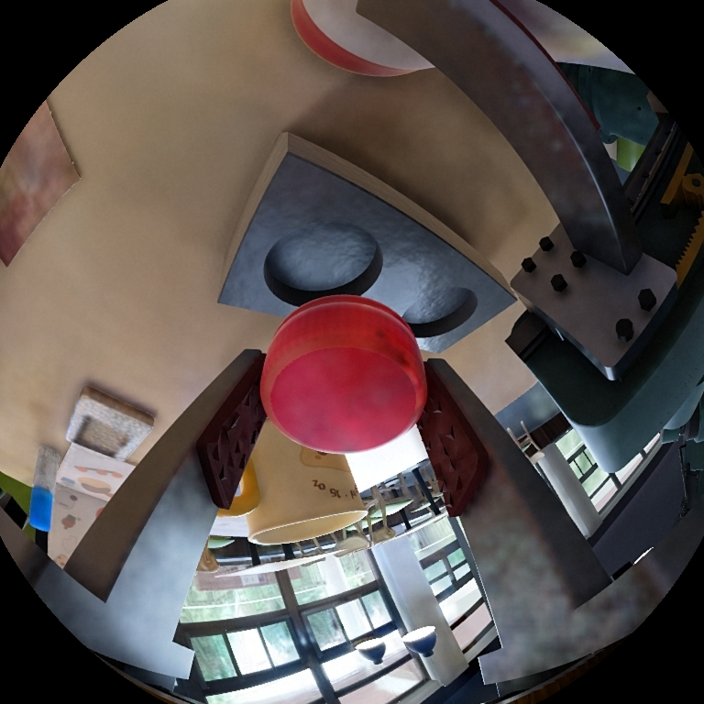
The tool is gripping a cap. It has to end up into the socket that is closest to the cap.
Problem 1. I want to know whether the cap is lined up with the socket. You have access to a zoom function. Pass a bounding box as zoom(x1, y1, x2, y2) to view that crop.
zoom(170, 120, 550, 500)
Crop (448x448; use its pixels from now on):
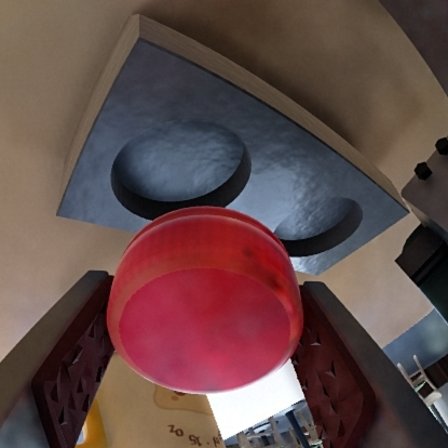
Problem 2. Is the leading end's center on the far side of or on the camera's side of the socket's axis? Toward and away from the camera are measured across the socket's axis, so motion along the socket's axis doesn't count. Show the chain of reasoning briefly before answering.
Leading end at (205, 287), socket at (182, 178)
Gap along the axis ≈ 38.9 mm
Pushed straight in, it lands at (183, 172)
Its miss has a component of 5.0 px towards the camera
Scale that way ≈ 2.34 px/mm
Offset = 5.0 / 2.34 = 2.1 mm
So: camera's side
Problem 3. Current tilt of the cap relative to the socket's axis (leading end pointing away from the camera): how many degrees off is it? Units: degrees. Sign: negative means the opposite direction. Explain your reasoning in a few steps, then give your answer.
If it were straight, the cap would be seen about 64° from end-on
It's seen about 36° from end-on
Its rear end leans 64 - 36 = 28° towards the camera, so its leading end points away from the camera
So: 28
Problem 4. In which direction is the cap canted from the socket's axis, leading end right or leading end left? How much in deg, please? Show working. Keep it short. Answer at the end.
Leading end at (205, 287)
10 mm back along its center line: (205, 316)
If it were straight, that would be at (213, 327)
The difference has a component of 6.0 px left
At about 4.65 px/mm, that's 6.0 / 4.65 = 1.3 mm
Its rear end leans asin(1.3 / 10) = 7° that way, so its leading end points right
So: right, 7°
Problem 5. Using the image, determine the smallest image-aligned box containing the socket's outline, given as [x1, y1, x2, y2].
[110, 119, 251, 222]
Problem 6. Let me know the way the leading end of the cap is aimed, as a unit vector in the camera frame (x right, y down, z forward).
[-0.01, -0.56, 0.83]
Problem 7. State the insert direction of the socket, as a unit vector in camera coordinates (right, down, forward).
[-0.18, -0.86, 0.47]
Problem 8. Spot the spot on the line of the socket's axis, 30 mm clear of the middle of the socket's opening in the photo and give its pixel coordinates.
(197, 260)
